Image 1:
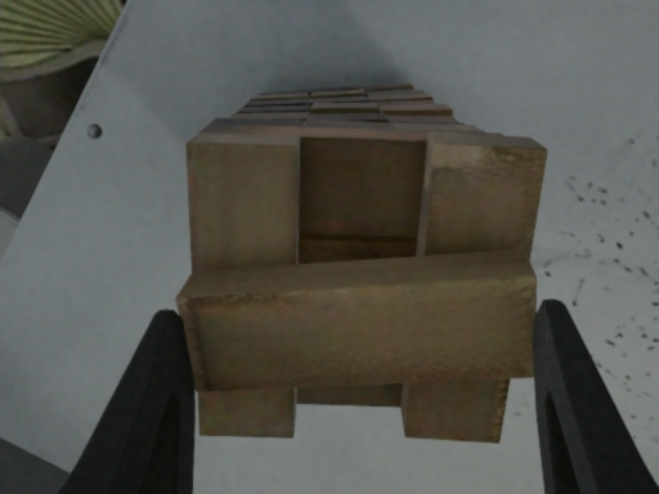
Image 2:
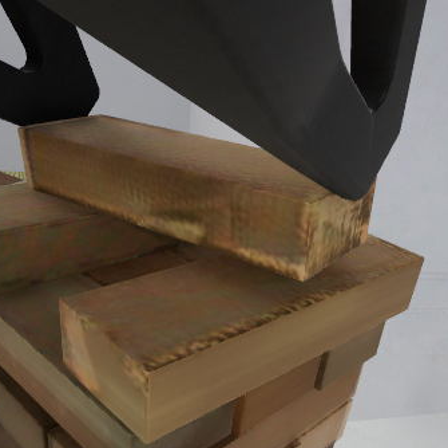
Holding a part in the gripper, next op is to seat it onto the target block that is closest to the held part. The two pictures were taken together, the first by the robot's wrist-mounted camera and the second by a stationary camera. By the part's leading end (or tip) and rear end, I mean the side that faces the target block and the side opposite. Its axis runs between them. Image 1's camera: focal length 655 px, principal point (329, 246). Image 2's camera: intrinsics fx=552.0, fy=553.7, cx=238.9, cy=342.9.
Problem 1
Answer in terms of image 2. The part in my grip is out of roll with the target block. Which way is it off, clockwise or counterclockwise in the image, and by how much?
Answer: Counterclockwise, by 7.7°.
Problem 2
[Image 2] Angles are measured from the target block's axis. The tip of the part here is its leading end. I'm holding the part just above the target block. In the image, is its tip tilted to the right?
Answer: Yes
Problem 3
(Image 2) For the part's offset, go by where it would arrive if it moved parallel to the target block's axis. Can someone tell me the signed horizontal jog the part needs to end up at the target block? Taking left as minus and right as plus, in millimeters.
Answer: -1.2 mm
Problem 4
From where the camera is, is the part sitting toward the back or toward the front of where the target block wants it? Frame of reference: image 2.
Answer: back
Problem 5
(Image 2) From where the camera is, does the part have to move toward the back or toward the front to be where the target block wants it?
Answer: front
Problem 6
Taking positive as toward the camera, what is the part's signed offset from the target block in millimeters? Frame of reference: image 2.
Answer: -0.9 mm
